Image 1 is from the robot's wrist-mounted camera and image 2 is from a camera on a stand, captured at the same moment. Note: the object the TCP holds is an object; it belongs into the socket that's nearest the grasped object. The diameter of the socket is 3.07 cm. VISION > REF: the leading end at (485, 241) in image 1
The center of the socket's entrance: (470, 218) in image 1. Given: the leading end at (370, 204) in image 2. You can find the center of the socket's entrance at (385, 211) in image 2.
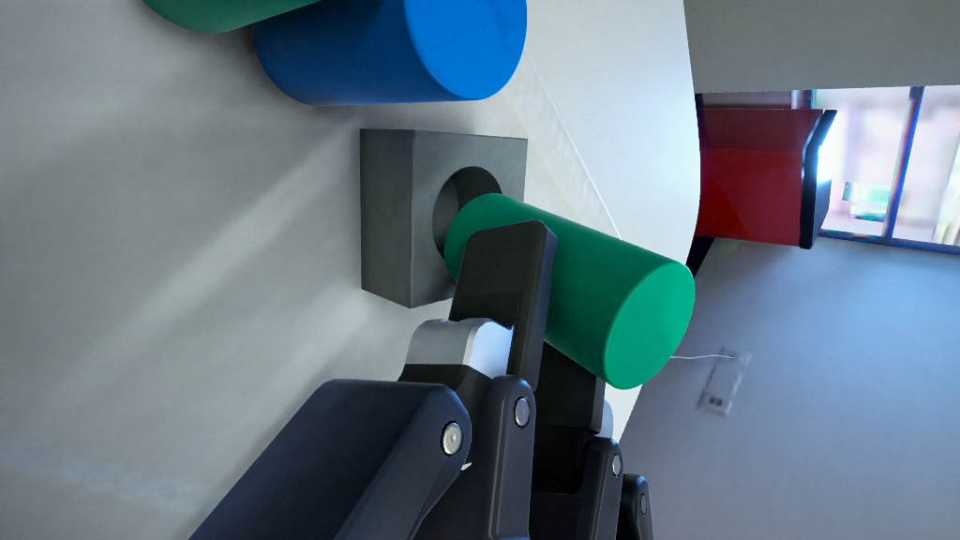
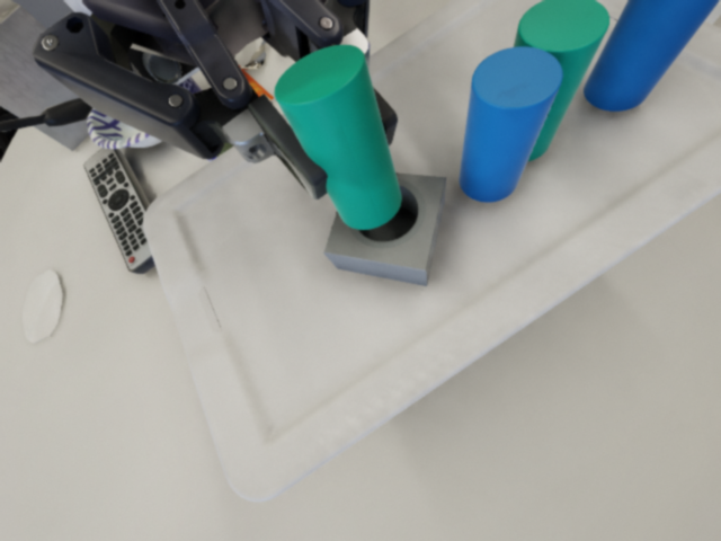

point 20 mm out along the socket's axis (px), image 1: (522, 227)
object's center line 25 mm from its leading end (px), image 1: (542, 271)
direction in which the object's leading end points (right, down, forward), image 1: [-0.58, -0.35, 0.73]
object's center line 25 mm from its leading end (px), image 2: (353, 161)
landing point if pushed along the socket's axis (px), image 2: (372, 210)
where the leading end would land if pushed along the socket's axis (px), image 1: (470, 238)

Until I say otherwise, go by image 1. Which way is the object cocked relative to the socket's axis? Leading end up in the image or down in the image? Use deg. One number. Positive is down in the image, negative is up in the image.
-10

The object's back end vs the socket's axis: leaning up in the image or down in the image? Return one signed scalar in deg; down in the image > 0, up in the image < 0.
10

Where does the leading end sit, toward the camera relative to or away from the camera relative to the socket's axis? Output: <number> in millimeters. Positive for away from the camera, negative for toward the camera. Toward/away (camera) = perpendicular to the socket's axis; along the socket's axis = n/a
2

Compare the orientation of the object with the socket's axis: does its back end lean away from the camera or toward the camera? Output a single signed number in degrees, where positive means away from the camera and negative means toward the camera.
-8

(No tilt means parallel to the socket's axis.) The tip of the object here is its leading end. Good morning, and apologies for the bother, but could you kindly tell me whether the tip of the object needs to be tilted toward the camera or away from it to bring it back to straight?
Toward

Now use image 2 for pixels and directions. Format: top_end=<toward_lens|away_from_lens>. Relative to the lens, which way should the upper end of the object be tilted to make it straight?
top_end=toward_lens

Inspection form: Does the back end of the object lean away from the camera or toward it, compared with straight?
The back end leans 12° away from the camera.
